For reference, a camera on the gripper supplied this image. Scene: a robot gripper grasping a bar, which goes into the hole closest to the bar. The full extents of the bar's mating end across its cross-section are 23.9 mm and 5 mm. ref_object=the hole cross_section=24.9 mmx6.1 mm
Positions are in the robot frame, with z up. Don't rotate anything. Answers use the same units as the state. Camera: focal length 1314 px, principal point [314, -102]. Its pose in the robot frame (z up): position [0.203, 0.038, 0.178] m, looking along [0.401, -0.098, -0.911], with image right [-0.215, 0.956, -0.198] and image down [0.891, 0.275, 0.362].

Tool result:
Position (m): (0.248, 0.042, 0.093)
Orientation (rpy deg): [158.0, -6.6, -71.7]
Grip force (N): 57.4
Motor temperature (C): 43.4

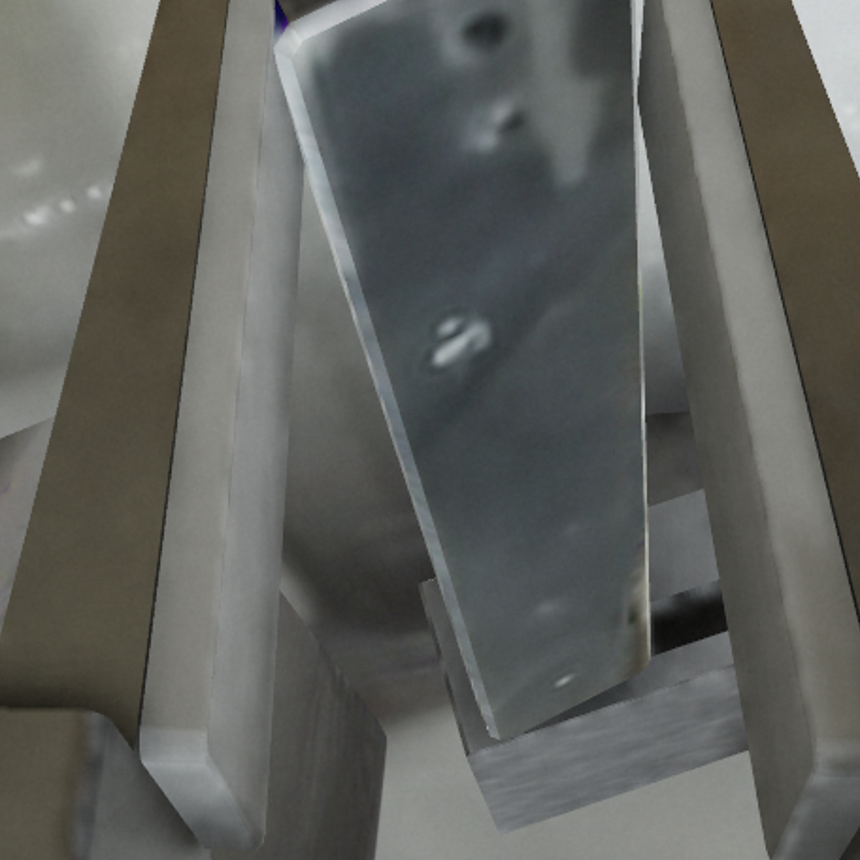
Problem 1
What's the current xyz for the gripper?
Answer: (0.248, 0.042, 0.093)
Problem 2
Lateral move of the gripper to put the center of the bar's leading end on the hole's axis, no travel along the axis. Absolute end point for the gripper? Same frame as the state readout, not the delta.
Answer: (0.240, 0.054, 0.084)
